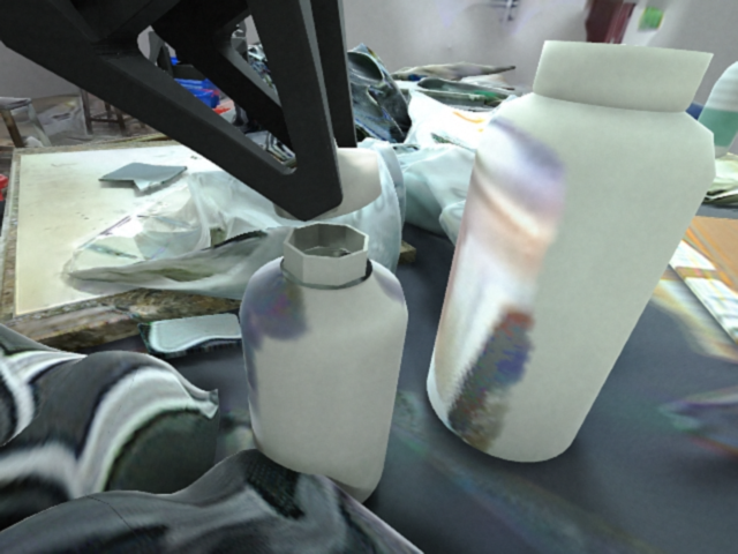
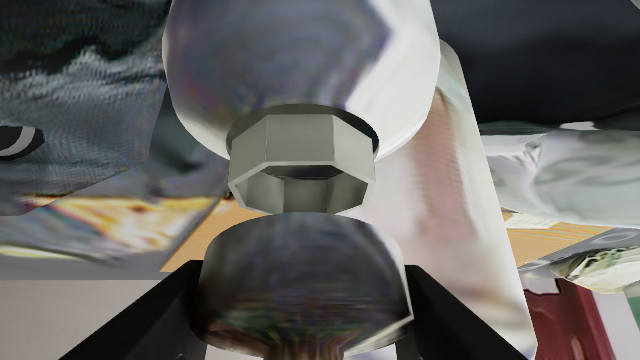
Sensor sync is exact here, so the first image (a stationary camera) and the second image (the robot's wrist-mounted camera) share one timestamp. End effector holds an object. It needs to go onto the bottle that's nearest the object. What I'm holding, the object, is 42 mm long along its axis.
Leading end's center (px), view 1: [328, 200]
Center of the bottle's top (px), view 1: [327, 238]
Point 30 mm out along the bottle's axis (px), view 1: [329, 154]
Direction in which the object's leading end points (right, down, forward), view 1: [0.16, 0.85, 0.50]
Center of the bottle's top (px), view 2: [302, 195]
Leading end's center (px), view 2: [304, 263]
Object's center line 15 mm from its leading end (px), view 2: [303, 347]
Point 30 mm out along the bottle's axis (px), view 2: [300, 354]
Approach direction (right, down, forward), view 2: [-0.01, -0.89, 0.45]
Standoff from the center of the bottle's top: 14.3 mm
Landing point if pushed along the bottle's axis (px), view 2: [305, 195]
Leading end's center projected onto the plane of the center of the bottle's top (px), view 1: [328, 238]
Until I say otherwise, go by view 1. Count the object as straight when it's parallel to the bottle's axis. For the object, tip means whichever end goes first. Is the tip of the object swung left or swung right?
It's swung right.
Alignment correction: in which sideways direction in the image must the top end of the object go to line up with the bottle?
Right
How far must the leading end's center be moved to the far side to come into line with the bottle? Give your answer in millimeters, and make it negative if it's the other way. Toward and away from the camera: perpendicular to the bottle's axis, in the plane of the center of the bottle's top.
-0.5
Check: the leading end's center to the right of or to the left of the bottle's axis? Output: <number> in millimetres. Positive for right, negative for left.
+0.1
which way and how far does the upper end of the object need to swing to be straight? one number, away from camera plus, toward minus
-2°
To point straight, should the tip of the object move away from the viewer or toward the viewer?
away
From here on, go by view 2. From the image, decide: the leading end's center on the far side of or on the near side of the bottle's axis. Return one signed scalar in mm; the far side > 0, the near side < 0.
0.0
